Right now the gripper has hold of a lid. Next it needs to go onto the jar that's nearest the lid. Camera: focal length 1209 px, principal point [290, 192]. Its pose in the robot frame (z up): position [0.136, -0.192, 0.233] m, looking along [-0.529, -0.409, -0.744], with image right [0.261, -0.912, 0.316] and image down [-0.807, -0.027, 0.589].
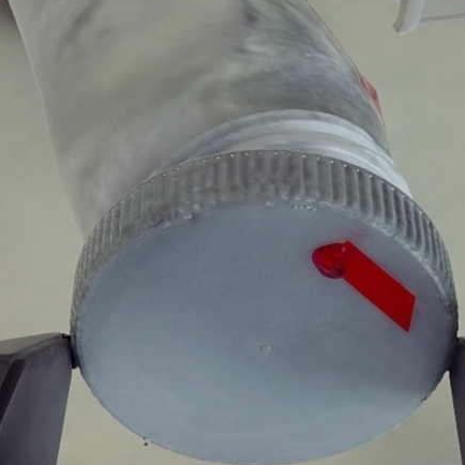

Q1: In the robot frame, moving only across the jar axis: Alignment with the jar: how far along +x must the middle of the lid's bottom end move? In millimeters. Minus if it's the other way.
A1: -3.7
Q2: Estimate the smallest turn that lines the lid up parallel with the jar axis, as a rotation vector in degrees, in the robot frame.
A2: [16, 5, 0]
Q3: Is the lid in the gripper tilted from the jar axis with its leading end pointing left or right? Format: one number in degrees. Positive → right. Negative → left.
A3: 16
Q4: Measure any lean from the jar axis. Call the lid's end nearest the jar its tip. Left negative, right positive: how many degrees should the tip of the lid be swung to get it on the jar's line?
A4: -16°
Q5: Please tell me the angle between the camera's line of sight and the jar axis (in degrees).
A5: 45°
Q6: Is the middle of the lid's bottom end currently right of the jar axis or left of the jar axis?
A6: Left
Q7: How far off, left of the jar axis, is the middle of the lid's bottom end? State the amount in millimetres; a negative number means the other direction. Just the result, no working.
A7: 3.1
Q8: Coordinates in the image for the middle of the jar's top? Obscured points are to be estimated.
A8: [275, 267]
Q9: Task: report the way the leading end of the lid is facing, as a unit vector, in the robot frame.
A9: [0.08, -0.27, -0.96]
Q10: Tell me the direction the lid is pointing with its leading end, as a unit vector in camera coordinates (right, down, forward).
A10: [-0.03, -0.62, 0.78]
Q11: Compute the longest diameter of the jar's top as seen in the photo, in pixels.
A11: 305 px
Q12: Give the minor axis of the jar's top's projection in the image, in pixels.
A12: 213 px
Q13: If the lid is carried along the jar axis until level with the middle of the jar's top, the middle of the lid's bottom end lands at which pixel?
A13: [241, 247]
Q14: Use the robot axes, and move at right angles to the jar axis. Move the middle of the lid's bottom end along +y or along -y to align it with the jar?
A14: -y
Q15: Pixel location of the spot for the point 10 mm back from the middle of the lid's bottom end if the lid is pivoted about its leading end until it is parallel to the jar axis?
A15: [287, 348]
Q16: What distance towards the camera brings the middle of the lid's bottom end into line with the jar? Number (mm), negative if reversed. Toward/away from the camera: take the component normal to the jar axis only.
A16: -6.5
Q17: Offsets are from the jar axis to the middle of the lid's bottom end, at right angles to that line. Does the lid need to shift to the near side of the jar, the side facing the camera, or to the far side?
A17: far
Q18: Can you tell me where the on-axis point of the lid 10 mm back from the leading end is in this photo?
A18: [265, 351]
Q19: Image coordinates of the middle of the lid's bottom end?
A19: [264, 297]
